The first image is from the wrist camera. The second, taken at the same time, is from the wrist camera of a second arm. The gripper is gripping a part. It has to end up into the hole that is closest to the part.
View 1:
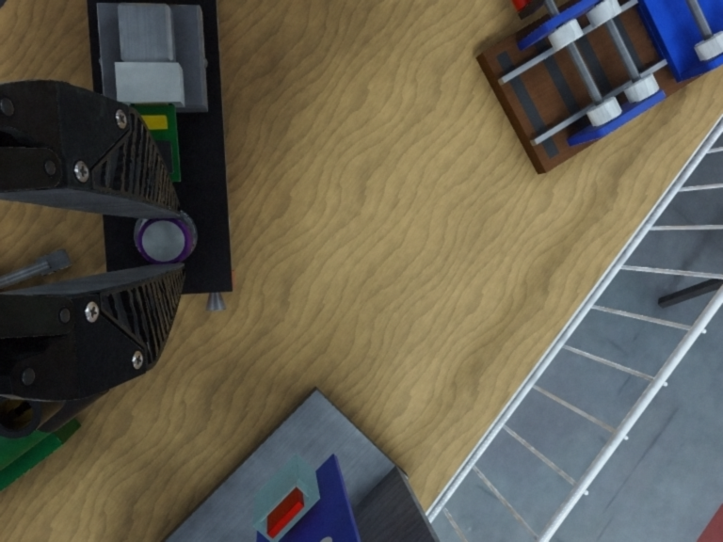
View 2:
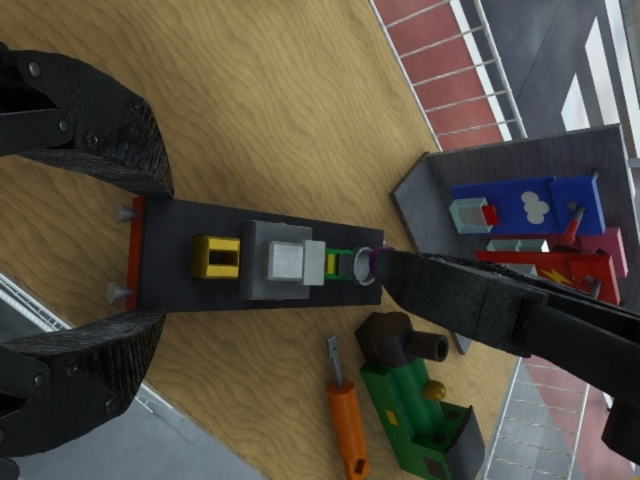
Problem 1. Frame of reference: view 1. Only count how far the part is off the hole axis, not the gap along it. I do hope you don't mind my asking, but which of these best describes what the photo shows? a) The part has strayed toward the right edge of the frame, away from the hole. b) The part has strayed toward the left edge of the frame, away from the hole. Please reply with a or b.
a
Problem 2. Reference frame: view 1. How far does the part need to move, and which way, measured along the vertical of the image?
2.1 mm toward the top
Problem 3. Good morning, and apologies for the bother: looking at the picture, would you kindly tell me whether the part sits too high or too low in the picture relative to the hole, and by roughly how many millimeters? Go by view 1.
Too low, by 2.1 mm
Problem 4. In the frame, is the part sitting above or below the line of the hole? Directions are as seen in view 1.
Below
